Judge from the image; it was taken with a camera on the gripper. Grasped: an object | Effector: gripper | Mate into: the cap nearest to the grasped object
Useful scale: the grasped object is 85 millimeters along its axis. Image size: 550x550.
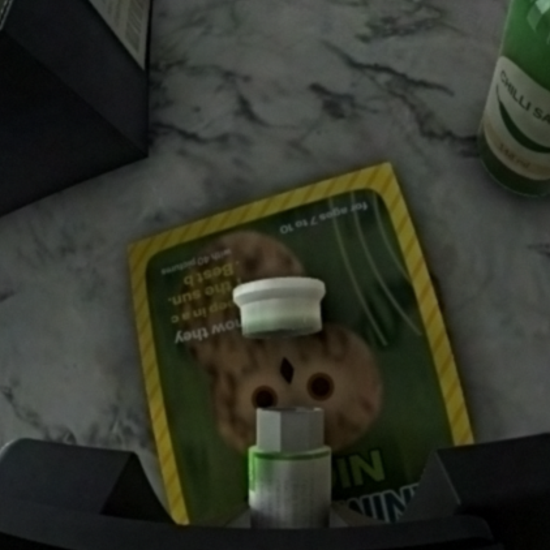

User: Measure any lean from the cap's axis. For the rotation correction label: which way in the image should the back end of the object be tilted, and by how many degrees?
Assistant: Right, 4°
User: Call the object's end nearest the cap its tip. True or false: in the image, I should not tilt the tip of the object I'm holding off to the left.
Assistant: False
